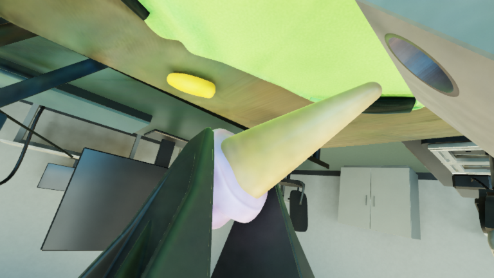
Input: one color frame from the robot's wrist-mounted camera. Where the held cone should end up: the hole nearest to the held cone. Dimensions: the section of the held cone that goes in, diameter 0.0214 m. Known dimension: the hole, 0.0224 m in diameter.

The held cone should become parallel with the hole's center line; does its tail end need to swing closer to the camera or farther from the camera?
farther

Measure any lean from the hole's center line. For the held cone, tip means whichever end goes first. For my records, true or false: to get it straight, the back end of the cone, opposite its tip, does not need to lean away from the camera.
False

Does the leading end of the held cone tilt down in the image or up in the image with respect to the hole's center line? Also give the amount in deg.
down, 10°

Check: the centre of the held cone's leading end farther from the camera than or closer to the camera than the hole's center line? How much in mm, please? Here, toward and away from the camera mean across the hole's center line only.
closer, 0.4 mm

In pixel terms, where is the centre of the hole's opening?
(418, 65)

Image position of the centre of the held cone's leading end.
(380, 85)

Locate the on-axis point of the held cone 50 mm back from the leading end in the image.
(255, 159)

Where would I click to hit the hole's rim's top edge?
(388, 39)

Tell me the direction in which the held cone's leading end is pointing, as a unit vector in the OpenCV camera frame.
[0.77, -0.50, -0.40]

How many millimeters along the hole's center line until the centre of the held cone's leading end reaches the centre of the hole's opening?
10.1 mm

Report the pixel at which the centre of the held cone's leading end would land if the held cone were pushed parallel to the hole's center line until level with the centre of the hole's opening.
(412, 59)

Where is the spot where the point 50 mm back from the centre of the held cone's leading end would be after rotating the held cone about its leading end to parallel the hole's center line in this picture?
(271, 174)
